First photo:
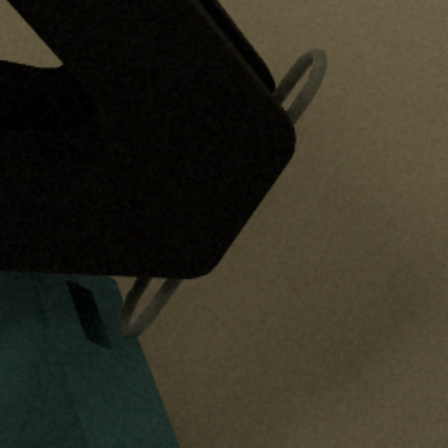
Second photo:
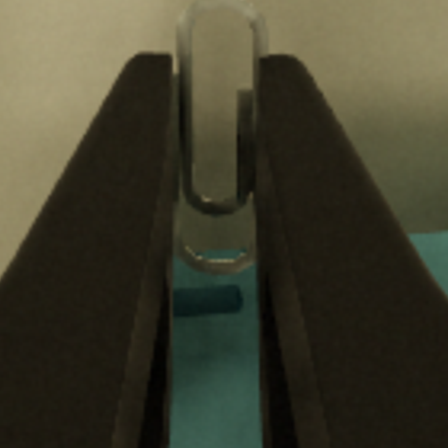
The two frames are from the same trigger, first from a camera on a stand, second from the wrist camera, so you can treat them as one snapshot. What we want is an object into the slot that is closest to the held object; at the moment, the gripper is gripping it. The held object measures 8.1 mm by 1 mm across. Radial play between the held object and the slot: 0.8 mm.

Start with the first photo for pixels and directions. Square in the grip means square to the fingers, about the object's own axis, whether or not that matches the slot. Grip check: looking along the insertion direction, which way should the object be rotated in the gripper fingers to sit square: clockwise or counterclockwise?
Counterclockwise

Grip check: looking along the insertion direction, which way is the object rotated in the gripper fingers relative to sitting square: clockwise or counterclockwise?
Clockwise

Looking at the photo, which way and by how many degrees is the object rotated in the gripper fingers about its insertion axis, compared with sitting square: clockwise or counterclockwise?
clockwise, 5.0°

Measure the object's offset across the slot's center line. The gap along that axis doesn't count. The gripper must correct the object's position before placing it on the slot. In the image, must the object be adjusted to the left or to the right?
To the left

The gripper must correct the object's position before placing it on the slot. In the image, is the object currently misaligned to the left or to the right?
To the right

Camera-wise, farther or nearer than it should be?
Nearer

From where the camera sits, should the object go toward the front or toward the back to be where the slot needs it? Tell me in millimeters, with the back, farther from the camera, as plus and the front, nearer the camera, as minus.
+2 mm

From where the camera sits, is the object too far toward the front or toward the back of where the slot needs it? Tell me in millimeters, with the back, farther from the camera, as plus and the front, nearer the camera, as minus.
-2 mm

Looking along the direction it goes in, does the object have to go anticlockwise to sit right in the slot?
Yes
